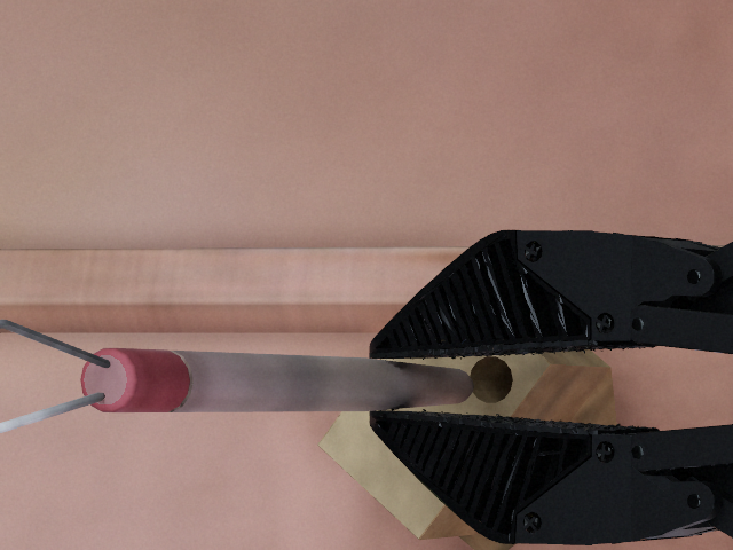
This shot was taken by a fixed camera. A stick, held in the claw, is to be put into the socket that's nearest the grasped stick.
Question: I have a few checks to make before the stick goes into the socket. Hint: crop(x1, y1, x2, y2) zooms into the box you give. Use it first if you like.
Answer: crop(380, 300, 540, 460)
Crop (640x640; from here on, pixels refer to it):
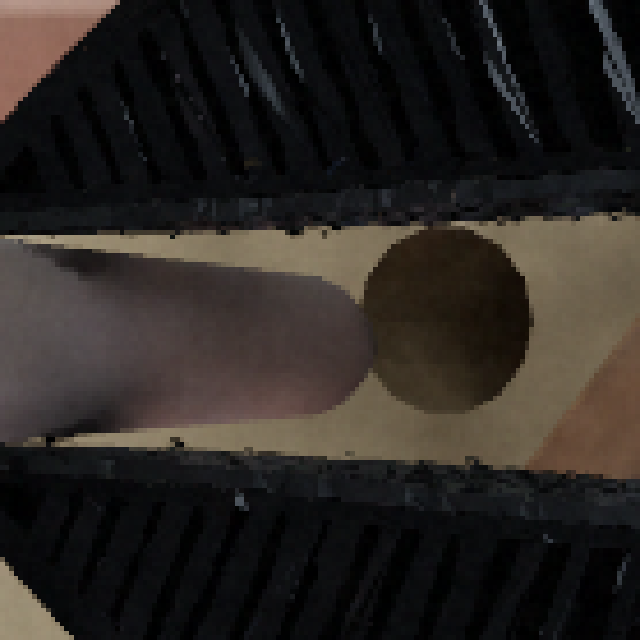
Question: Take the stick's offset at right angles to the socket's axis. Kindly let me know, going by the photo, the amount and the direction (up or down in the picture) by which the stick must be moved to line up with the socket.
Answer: Up, 2 mm
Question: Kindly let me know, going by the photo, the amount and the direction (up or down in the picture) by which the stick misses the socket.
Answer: Down, 2 mm
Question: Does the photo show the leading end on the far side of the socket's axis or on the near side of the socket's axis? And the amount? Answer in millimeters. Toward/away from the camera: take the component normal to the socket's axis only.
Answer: 2 mm to the far side
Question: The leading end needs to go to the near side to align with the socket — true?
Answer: Yes
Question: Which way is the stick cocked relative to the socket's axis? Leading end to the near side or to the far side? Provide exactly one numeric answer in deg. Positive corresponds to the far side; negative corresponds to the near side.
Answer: 0
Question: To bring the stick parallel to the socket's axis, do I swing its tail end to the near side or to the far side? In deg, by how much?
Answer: 0°
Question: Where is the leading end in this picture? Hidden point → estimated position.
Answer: (330, 346)
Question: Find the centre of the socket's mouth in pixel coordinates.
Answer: (445, 320)
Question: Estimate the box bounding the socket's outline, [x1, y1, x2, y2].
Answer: [359, 226, 531, 413]
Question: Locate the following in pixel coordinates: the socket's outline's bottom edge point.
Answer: (441, 415)
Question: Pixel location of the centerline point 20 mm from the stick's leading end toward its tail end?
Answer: (198, 343)
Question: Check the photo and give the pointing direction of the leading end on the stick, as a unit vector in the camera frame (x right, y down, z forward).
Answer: [0.43, 0.05, 0.90]
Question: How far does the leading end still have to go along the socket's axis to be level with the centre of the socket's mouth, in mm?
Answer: 14 mm
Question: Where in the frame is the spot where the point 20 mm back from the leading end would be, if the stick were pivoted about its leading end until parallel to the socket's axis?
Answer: (196, 342)
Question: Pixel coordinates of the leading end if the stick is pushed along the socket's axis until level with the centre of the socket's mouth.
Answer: (417, 348)
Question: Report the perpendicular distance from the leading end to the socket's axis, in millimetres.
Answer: 3
